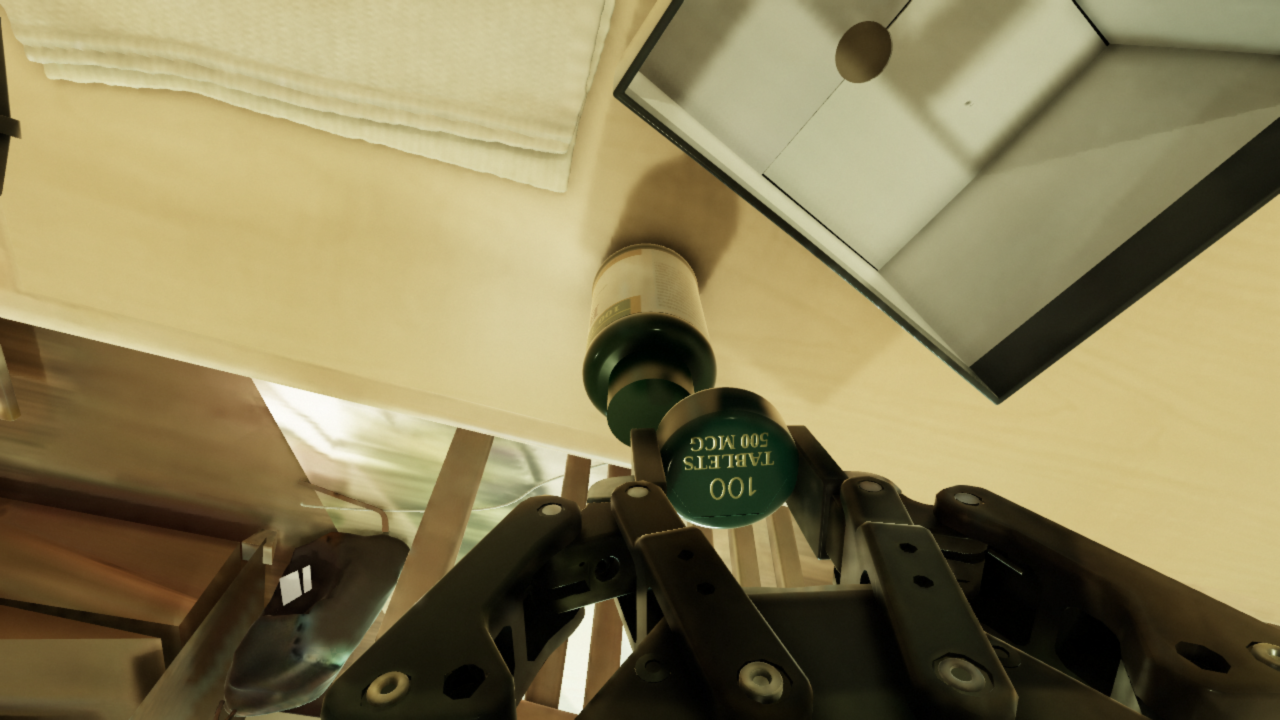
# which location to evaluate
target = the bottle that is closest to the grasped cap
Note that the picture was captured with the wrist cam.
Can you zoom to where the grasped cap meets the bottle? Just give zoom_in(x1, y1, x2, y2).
zoom_in(570, 310, 880, 620)
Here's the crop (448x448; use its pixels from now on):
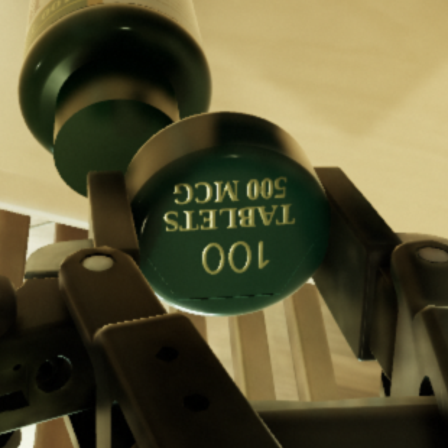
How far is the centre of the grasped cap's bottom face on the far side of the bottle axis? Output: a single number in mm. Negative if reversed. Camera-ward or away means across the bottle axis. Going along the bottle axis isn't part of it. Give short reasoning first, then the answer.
Leading end at (217, 193), bottle at (118, 153)
Gap along the axis ≈ 23.7 mm
Pushed straight on, it lands at (202, 126)
Its miss has a component of 16.8 px closer to the camera
Scale that way ≈ 3.48 px/mm
Offset = 16.8 / 3.48 = 4.8 mm
Answer: -4.8
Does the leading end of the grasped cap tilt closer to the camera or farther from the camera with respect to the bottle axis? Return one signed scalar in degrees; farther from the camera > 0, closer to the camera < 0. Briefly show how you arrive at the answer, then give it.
Leading end at (217, 193)
10 mm back along its center line: (224, 223)
If it were straight, that would be at (224, 227)
The difference has a component of 3.6 px closer to the camera
At about 3.85 px/mm, that's 3.6 / 3.85 = 0.9 mm
Its tail end leans asin(0.9 / 10) = 5° that way, so its leading end points farther from the camera
Answer: 5
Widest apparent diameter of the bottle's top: 132 px
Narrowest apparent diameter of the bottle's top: 105 px
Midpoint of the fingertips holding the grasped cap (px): (211, 209)
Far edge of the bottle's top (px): (127, 203)
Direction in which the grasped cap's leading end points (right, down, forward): [-0.01, -0.44, 0.90]
